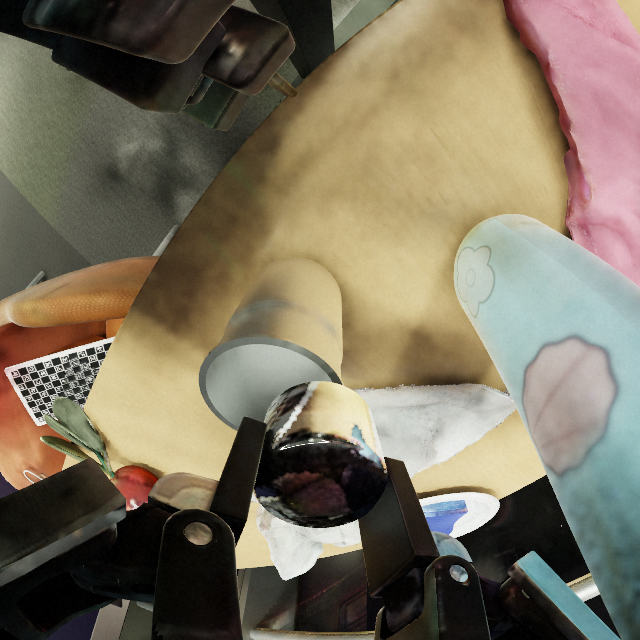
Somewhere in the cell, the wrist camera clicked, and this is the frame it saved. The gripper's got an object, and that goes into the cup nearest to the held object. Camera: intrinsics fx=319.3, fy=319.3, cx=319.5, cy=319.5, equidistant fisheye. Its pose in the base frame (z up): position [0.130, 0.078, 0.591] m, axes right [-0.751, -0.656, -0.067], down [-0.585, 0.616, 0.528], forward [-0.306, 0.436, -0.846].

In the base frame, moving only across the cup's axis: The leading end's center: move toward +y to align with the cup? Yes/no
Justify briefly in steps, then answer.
Move to the right ≈ -19.4 mm, along [-0.85, -0.52, 0.00]
Move away from the viewer ≈ 4.0 mm, along [-0.52, 0.85, 0.00]
y: -19.4 × -0.52 + 4.0 × 0.85 = 13.5 mm
Answer: yes

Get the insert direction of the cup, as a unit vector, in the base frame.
[0.00, 0.00, -1.00]

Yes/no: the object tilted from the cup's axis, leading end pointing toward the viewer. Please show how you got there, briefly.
If it were straight, the object would be seen about 52° from end-on
It's seen about 35° from end-on
Its rear end leans 52 - 35 = 17° toward the viewer, so its leading end points away from the viewer
Answer: no

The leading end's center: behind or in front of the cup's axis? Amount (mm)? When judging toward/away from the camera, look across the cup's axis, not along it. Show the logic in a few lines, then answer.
Leading end at (319, 428), cup at (269, 397)
Gap along the axis ≈ 14.0 mm
Pushed straight in, it lands at (321, 399)
Its miss has a component of 7.2 px toward the viewer
Scale that way ≈ 1.79 px/mm
Offset = 7.2 / 1.79 = 4.0 mm
Answer: in front, 4.0 mm

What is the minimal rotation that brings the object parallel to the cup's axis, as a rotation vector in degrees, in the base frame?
[-15, -8, 0]

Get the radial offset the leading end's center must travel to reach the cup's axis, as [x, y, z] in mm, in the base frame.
[14.5, 13.6, 0.0]

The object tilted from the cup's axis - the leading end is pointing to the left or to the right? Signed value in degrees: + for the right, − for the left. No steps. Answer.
-1

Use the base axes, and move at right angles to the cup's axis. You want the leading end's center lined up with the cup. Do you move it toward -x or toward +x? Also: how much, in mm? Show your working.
Move to the right ≈ -19.4 mm, along [-0.85, -0.52, 0.00]
Move away from the viewer ≈ 4.0 mm, along [-0.52, 0.85, 0.00]
x: -19.4 × -0.85 + 4.0 × -0.52 = 14.4 mm
Answer: +x, 14.4 mm
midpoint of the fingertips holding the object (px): (316, 464)
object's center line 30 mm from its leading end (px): (318, 490)
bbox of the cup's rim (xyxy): [205, 343, 337, 438]
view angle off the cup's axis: 48°
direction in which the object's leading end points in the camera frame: [0.00, -0.27, 0.96]
